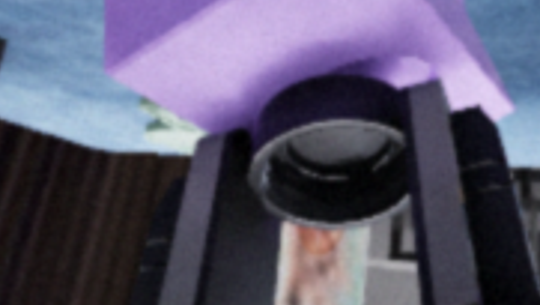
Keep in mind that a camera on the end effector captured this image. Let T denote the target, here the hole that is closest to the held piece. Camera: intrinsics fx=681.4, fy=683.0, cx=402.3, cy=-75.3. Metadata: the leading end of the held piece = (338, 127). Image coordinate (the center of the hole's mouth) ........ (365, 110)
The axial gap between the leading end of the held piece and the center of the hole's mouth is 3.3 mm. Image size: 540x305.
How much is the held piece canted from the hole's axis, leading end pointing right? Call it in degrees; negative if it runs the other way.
11.7
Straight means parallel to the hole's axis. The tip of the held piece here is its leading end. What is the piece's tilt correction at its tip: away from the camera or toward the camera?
The tip needs 7.9° toward the camera.
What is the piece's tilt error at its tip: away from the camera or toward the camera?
The tip is off by 7.9° away from the camera.
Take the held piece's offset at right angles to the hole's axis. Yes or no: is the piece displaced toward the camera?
Yes
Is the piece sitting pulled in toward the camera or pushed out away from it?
Pulled in toward the camera, 2.8 mm.
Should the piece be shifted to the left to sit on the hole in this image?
No
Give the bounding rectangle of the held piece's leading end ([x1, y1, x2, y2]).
[254, 68, 421, 178]
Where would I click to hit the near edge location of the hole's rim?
(352, 61)
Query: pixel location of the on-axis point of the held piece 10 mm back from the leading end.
(339, 177)
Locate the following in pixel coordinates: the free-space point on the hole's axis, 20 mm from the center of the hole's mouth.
(398, 212)
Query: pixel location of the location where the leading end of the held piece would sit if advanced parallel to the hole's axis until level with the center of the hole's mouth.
(334, 111)
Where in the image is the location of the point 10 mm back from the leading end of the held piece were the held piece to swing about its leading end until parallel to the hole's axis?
(353, 178)
